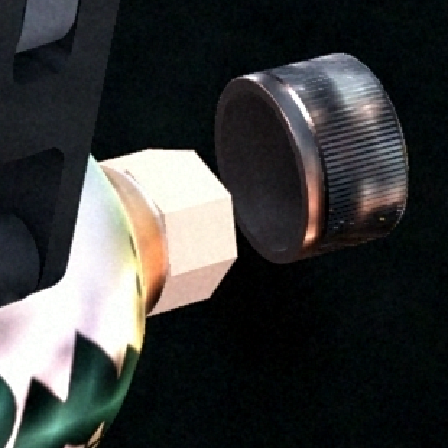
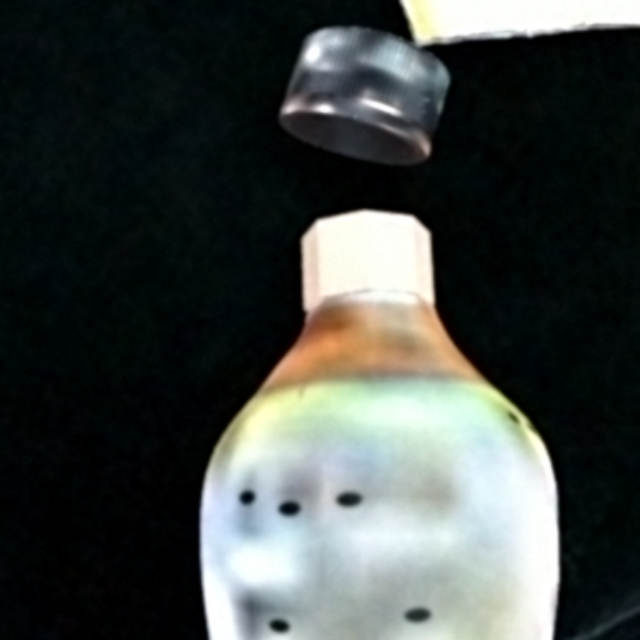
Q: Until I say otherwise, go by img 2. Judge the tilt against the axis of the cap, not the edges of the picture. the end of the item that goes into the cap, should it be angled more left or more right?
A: right

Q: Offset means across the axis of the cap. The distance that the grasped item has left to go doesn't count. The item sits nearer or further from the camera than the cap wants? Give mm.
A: Nearer, 0.7 mm.

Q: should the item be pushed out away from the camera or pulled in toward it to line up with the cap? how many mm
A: pushed out away from the camera, 0.7 mm

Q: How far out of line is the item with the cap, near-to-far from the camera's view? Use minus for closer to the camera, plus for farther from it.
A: -0.7 mm

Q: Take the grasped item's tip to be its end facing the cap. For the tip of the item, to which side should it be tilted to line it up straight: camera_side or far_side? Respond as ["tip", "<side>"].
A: ["tip", "camera_side"]

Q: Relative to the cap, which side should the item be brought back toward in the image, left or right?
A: Left

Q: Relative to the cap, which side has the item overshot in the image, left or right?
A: Right

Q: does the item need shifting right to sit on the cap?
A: no
